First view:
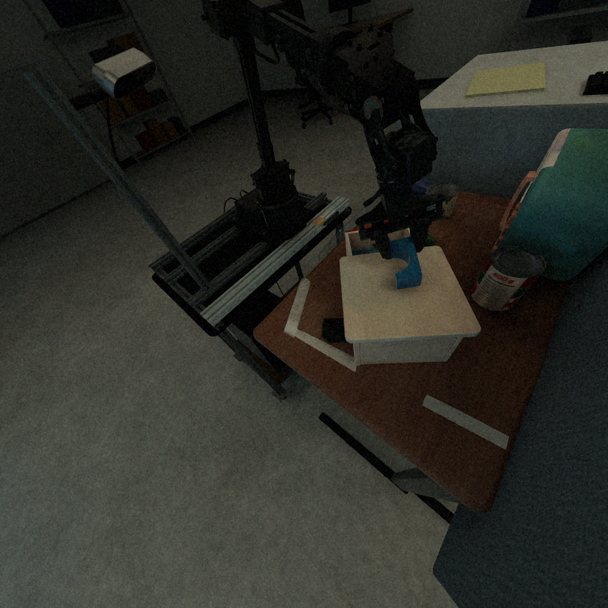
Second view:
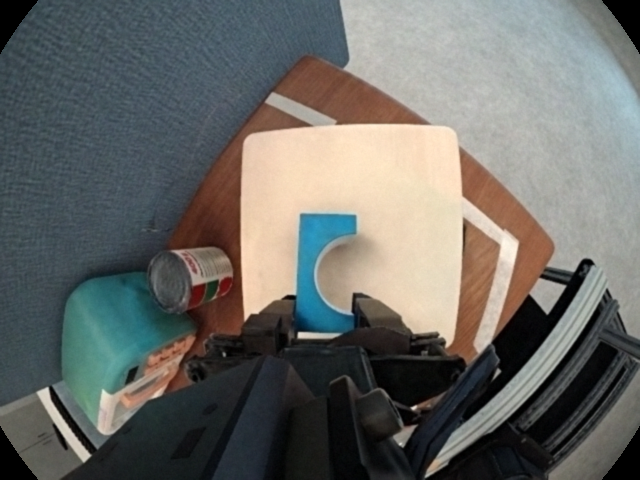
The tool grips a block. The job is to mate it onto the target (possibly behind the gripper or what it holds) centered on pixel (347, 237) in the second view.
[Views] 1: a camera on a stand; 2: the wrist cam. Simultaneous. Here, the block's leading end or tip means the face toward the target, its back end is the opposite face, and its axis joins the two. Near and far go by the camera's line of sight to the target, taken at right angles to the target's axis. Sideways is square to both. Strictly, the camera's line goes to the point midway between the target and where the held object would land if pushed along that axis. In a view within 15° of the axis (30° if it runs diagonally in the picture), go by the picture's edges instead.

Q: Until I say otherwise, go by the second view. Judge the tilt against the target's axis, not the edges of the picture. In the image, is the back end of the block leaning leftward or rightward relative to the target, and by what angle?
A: Rightward, 9°
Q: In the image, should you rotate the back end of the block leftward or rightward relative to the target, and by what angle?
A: Leftward, 9°
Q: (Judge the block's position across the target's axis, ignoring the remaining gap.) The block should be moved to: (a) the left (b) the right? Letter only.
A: b
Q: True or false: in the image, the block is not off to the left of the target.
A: False
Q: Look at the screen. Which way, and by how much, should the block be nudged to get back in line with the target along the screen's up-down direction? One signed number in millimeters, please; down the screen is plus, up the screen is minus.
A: -22.5 mm
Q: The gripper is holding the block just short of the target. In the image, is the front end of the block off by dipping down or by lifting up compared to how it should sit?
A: down
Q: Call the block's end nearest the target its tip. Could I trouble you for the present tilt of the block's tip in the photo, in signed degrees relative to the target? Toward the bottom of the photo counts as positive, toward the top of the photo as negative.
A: +12°
